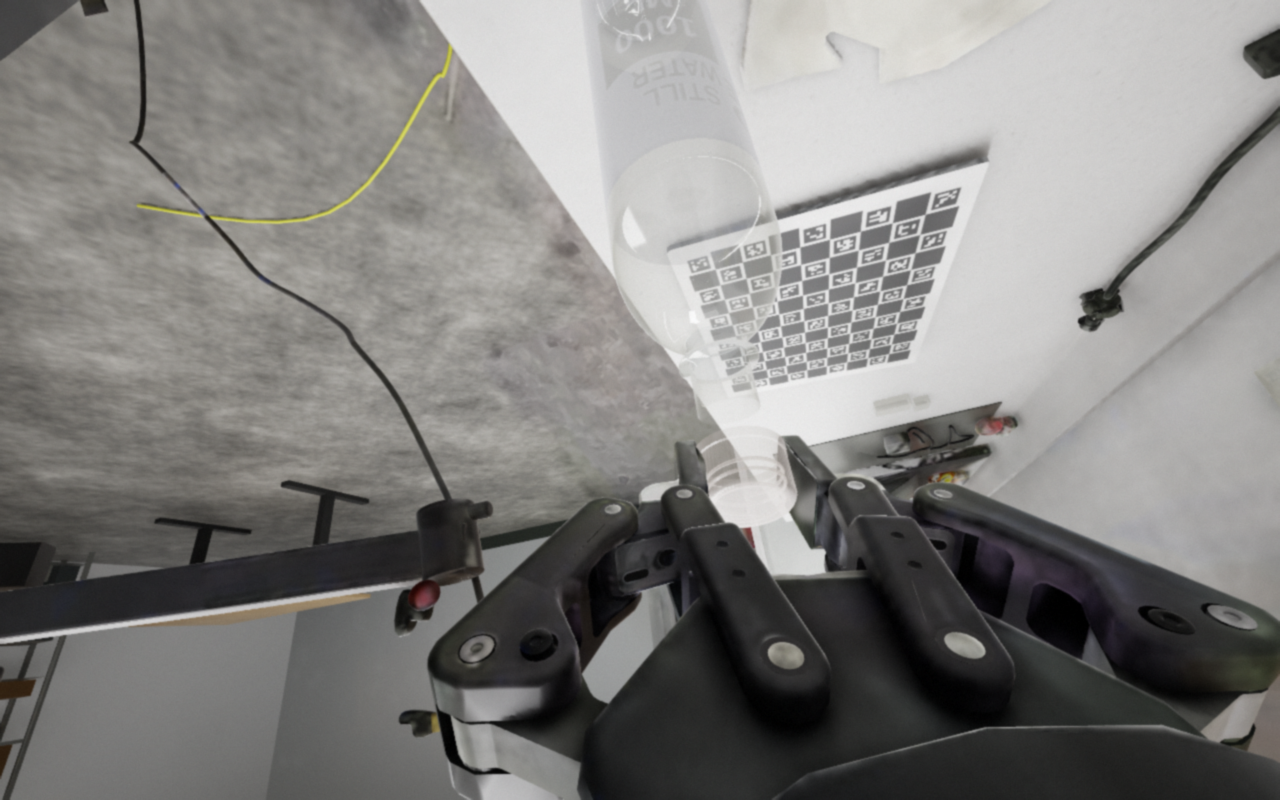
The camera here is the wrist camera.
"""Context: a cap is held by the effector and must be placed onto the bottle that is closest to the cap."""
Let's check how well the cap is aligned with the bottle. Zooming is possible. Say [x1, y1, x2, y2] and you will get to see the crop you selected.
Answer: [560, 220, 910, 570]
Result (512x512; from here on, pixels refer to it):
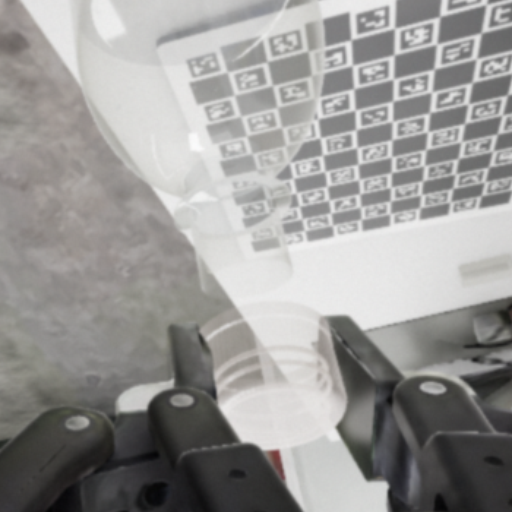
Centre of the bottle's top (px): (233, 216)
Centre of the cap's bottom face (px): (260, 342)
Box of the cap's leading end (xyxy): [192, 300, 329, 379]
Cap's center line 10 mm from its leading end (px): (268, 380)
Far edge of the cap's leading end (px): (268, 377)
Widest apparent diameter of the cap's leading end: 138 px
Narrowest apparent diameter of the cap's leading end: 76 px
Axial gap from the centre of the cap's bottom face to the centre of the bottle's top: 39 mm
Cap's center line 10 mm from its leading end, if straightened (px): (270, 385)
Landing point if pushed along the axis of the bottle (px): (229, 196)
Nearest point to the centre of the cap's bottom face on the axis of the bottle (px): (264, 356)

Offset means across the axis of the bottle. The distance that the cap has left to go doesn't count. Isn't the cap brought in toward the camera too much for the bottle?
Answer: Yes

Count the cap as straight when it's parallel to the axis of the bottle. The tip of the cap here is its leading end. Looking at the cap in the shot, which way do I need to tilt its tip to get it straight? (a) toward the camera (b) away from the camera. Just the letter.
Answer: a

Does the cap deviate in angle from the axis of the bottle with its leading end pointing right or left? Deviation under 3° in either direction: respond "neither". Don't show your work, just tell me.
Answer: neither

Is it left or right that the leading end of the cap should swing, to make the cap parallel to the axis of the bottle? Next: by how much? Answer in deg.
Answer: 1° left
